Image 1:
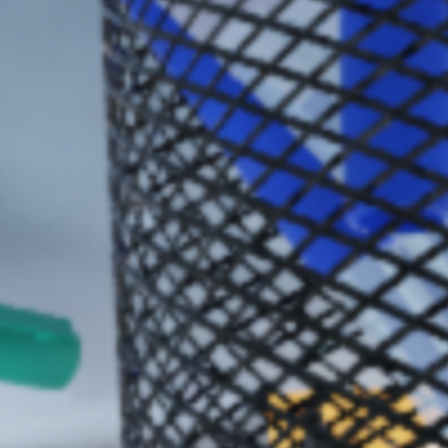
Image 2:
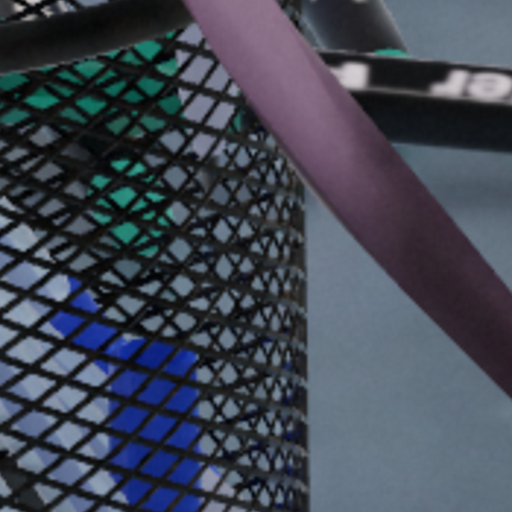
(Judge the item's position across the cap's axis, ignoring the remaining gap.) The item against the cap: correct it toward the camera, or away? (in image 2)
toward the camera

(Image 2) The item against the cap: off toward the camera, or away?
away

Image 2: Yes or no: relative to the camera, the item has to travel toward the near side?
Yes

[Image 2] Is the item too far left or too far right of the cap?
right

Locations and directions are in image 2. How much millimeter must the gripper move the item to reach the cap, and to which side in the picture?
6.6 mm to the left
